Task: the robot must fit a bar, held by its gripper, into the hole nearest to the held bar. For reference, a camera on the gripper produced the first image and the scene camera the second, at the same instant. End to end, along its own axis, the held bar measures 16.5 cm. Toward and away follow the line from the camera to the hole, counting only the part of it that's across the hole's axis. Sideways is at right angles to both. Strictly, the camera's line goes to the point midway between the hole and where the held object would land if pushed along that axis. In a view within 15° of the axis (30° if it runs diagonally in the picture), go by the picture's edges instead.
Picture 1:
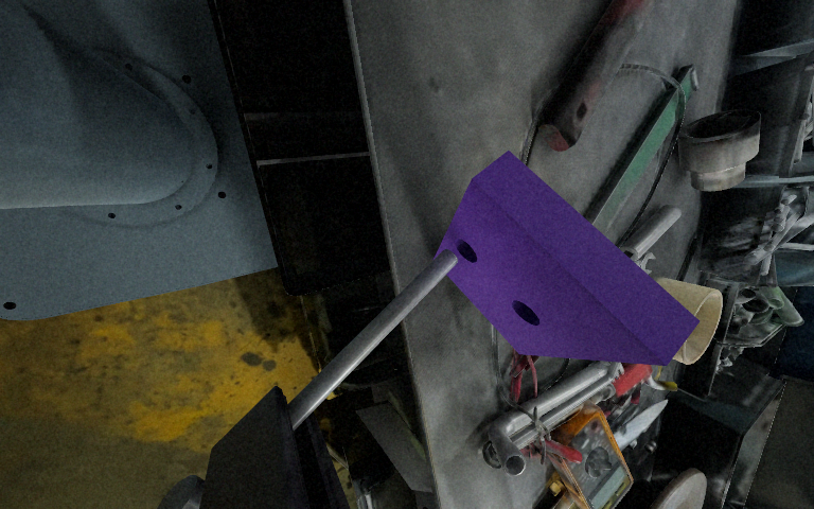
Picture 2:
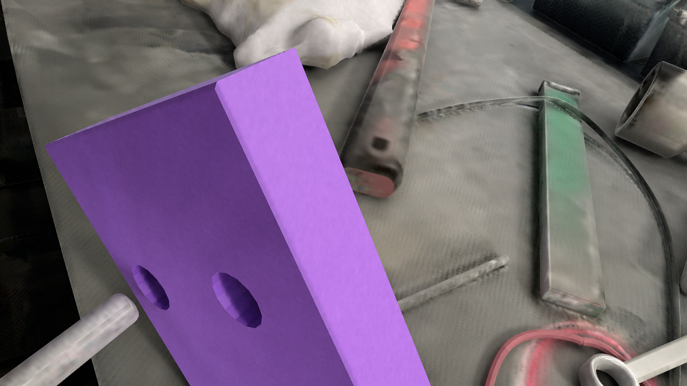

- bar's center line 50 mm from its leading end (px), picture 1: [377, 330]
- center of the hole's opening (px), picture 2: [150, 287]
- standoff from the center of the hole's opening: 6 mm
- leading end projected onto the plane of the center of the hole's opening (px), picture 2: [147, 291]
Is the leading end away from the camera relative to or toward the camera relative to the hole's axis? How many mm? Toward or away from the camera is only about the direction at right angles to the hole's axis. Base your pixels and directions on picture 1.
away, 2 mm
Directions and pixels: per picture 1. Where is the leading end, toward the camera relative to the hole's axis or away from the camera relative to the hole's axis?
away
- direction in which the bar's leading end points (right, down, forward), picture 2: [0.51, -0.46, 0.73]
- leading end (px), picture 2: [129, 304]
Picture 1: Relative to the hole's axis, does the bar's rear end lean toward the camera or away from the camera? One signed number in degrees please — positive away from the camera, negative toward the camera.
-1
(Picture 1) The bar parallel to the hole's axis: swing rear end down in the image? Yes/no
no
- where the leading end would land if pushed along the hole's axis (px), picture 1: [460, 247]
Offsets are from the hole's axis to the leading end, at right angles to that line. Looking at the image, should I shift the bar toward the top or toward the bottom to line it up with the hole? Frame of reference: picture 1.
Shift it toward the bottom of the image.
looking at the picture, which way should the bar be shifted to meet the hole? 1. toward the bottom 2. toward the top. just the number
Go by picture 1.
1
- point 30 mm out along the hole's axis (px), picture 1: [419, 290]
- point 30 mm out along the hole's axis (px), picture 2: [42, 366]
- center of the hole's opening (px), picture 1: [465, 250]
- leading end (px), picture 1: [452, 254]
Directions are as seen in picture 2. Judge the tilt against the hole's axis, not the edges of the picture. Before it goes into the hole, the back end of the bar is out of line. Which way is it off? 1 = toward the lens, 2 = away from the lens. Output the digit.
1
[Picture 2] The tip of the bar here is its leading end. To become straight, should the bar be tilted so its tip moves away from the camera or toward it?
It should be tilted so its tip moves toward the camera.
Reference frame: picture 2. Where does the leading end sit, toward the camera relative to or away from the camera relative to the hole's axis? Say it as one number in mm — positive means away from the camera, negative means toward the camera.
3
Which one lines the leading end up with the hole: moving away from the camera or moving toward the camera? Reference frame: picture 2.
toward
